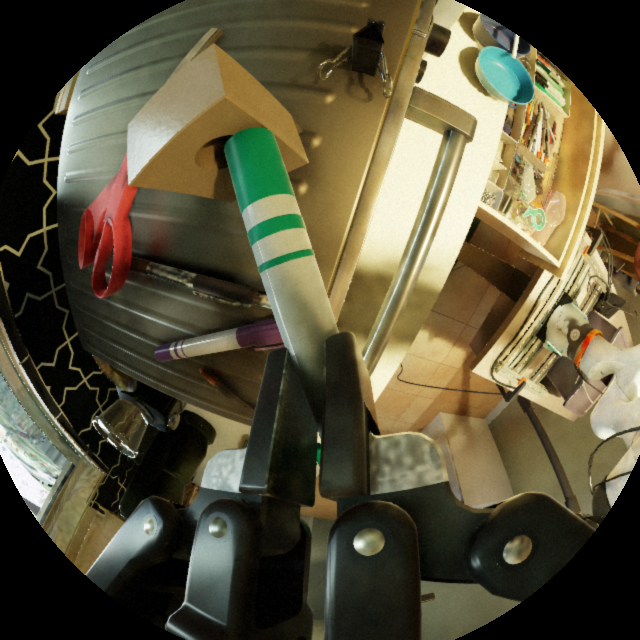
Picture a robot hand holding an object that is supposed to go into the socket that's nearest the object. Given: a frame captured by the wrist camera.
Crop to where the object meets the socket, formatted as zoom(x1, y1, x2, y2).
zoom(170, 80, 400, 310)
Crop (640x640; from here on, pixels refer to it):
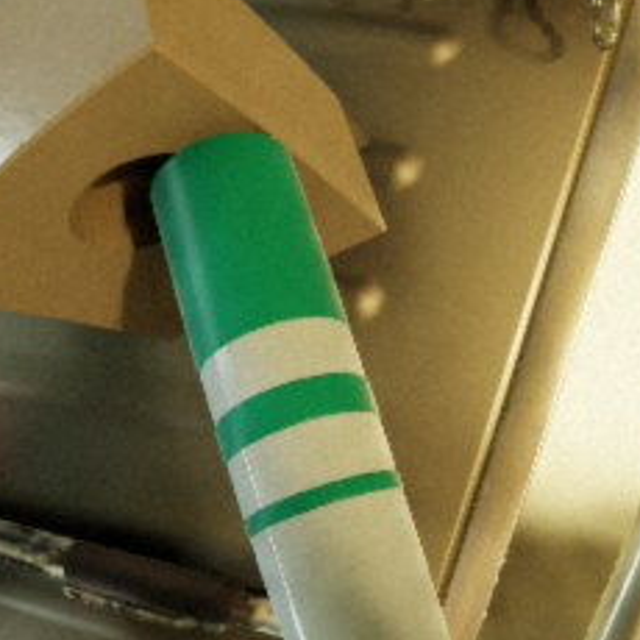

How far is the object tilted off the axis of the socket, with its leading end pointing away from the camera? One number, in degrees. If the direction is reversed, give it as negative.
1

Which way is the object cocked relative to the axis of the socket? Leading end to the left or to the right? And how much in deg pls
left, 1°

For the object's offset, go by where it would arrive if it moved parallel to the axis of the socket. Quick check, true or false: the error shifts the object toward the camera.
True

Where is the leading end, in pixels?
(220, 175)

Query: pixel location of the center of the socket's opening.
(150, 204)

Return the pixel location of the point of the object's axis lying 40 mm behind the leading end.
(333, 537)

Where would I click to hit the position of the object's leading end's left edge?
(150, 196)

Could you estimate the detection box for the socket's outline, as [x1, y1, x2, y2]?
[69, 152, 230, 249]

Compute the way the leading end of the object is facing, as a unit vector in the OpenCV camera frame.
[-0.31, -0.94, -0.16]

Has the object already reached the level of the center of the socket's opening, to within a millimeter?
yes

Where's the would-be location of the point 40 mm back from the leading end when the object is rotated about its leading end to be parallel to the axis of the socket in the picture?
(328, 539)

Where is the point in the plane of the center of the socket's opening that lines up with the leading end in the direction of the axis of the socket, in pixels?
(219, 173)
